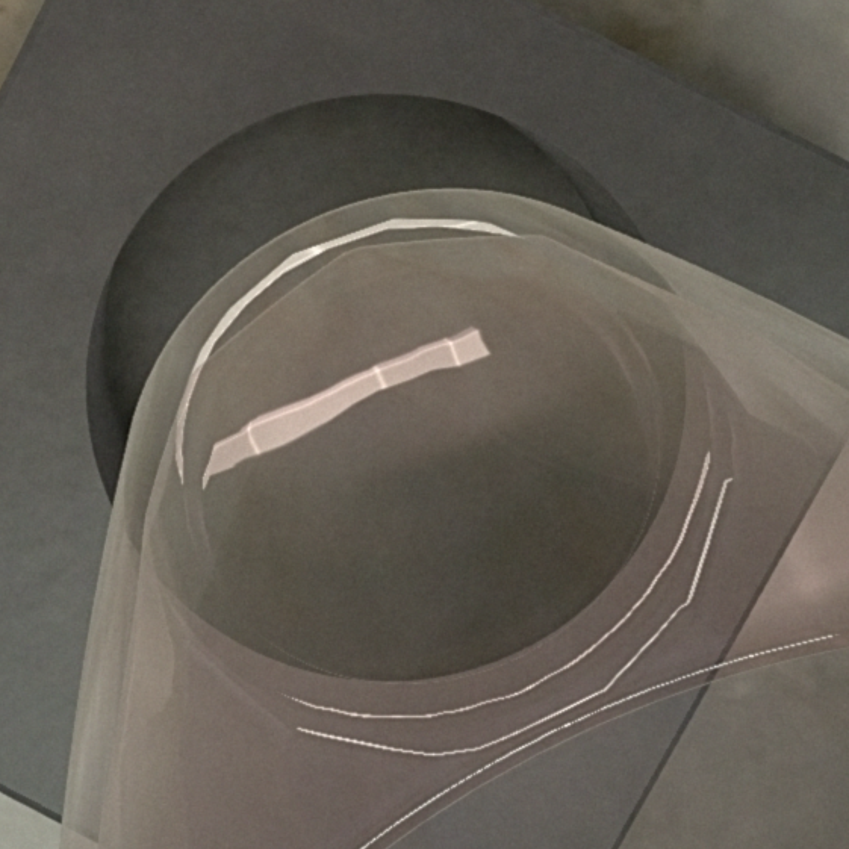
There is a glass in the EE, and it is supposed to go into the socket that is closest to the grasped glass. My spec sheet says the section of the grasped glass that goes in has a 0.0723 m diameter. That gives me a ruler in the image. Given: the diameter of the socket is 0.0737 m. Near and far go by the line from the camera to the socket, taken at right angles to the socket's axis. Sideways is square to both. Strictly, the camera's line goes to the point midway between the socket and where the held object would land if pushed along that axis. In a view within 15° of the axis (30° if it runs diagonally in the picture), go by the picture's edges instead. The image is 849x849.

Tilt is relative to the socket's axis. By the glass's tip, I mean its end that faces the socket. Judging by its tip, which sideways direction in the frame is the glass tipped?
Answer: Left
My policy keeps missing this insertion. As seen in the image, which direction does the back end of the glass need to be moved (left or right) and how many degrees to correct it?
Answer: Left, 3 degrees
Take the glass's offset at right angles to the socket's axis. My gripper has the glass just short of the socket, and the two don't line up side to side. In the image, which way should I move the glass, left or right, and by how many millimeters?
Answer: Left, 0.9 mm
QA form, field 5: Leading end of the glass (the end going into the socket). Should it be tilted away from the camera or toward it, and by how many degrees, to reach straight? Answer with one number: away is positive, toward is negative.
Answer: 13°
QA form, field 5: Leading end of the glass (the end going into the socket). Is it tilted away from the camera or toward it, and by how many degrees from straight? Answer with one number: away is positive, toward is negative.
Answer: -13°
